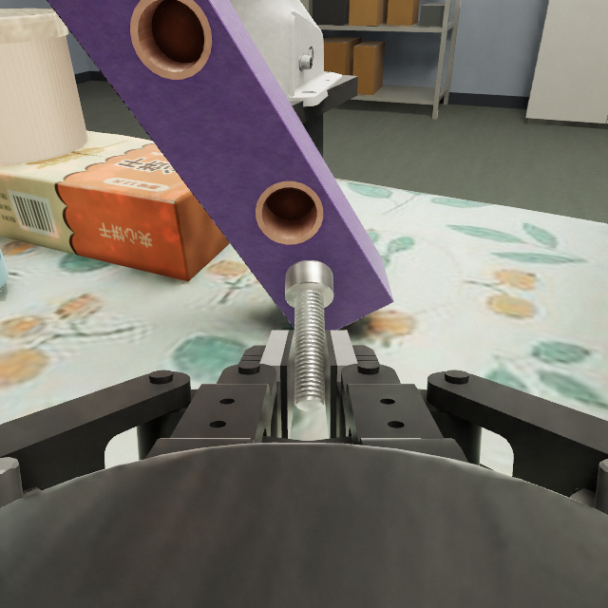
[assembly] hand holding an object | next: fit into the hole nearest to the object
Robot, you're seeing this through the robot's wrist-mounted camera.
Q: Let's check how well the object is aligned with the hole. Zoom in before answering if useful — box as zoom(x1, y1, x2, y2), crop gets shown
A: zoom(120, 110, 460, 450)
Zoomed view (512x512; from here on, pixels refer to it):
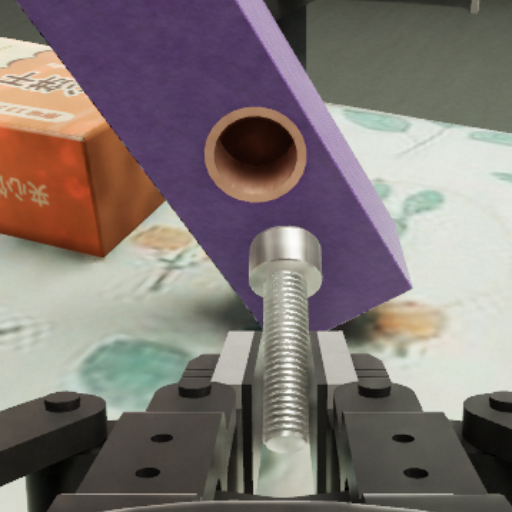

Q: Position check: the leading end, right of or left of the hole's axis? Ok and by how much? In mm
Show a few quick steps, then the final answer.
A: Leading end at [285, 247], hole at [255, 156]
Gap along the axis ≈ 22.1 mm
Pushed straight in, it lands at [284, 205]
Its miss has a component of 29.0 px right
Scale that way ≈ 3.95 px/mm
Offset = 29.0 / 3.95 = 7.3 mm
Final answer: 7.3 mm right

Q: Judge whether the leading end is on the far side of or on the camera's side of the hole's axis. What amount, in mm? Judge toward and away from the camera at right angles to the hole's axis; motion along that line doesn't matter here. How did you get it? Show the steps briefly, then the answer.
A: Leading end at [285, 247], hole at [255, 156]
Gap along the axis ≈ 22.1 mm
Pushed straight in, it lands at [284, 205]
Its miss has a component of 49.1 px away from the camera
Scale that way ≈ 3.62 px/mm
Offset = 49.1 / 3.62 = 13.6 mm
Final answer: 13.6 mm to the far side

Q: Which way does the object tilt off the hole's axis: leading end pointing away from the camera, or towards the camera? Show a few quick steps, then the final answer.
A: If it were straight, the object would be seen about 29° from end-on
It's seen about 50° from end-on
Its rear end leans 50 - 29 = 21° away from the camera, so its leading end points towards the camera
Final answer: towards
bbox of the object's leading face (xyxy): [249, 224, 320, 269]
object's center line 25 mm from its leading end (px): [285, 336]
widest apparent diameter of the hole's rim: 84 px
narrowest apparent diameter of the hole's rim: 78 px
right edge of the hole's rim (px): [297, 156]
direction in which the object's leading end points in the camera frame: [0.00, -0.80, 0.60]
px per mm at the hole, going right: 4.0
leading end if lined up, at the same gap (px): [253, 194]
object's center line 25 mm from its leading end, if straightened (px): [287, 306]
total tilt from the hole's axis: 21 degrees
